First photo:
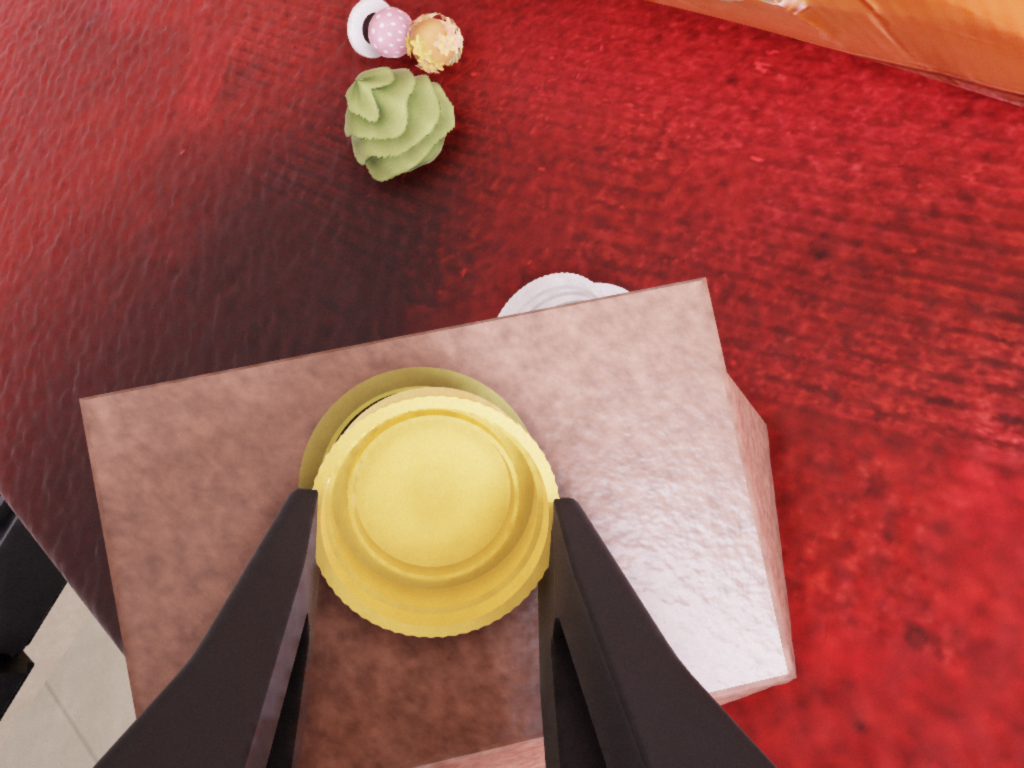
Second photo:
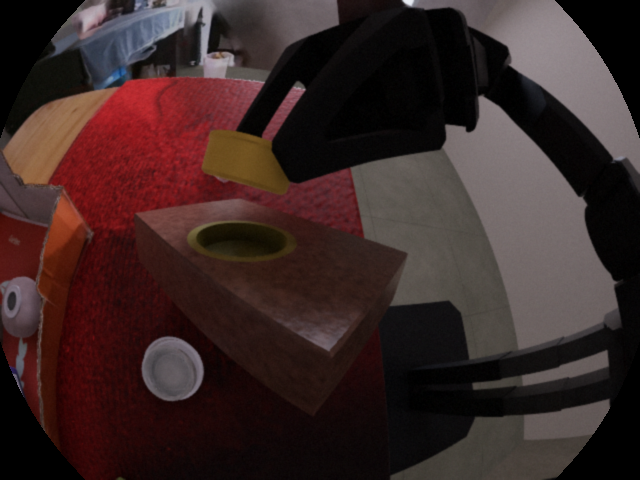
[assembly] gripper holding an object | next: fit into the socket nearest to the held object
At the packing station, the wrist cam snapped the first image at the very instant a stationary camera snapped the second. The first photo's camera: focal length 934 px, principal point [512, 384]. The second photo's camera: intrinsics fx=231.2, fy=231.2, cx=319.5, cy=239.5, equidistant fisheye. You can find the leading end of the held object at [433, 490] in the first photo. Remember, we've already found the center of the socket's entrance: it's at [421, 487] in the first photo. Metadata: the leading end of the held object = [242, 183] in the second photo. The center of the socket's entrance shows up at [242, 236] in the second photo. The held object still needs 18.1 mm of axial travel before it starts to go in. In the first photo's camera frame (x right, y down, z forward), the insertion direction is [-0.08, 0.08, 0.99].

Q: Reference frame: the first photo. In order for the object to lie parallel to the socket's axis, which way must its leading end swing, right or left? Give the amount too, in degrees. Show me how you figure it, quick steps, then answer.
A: Leading end at [433, 490]
10 mm back along its center line: [435, 512]
If it were straight, that would be at [433, 493]
The difference has a component of 2.4 px right
At about 7.75 px/mm, that's 2.4 / 7.75 = 0.3 mm
Its rear end leans asin(0.3 / 10) = 2° that way, so its leading end points left
=> Right, 2°
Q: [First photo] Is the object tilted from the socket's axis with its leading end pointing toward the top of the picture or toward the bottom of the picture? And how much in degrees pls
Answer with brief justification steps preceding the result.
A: Leading end at [433, 490]
10 mm back along its center line: [435, 512]
If it were straight, that would be at [433, 493]
The difference has a component of 19.4 px toward the bottom of the picture
At about 7.77 px/mm, that's 19.4 / 7.77 = 2.5 mm
Its rear end leans asin(2.5 / 10) = 14° that way, so its leading end points toward the top of the picture
=> Up, 14°
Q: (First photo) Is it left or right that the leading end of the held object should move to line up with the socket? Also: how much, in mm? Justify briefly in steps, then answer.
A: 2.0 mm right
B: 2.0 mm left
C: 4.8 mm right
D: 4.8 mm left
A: Leading end at [433, 490], socket at [421, 487]
Gap along the axis ≈ 18.1 mm
Pushed straight in, it lands at [433, 486]
Its miss has a component of 12.4 px right
Scale that way ≈ 6.3 px/mm
Offset = 12.4 / 6.3 = 2.0 mm
=> B
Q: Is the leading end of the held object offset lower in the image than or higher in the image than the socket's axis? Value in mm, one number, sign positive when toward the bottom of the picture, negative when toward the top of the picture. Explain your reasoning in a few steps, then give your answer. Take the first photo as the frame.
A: Leading end at [433, 490], socket at [421, 487]
Gap along the axis ≈ 18.1 mm
Pushed straight in, it lands at [433, 486]
Its miss has a component of 1.2 px toward the top of the picture
Scale that way ≈ 6.31 px/mm
Offset = 1.2 / 6.31 = 0.2 mm
=> -0.2
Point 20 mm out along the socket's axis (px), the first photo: [419, 492]
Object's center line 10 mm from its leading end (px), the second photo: [252, 155]
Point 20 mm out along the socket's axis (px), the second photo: [246, 178]
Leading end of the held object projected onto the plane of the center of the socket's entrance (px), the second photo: [239, 234]
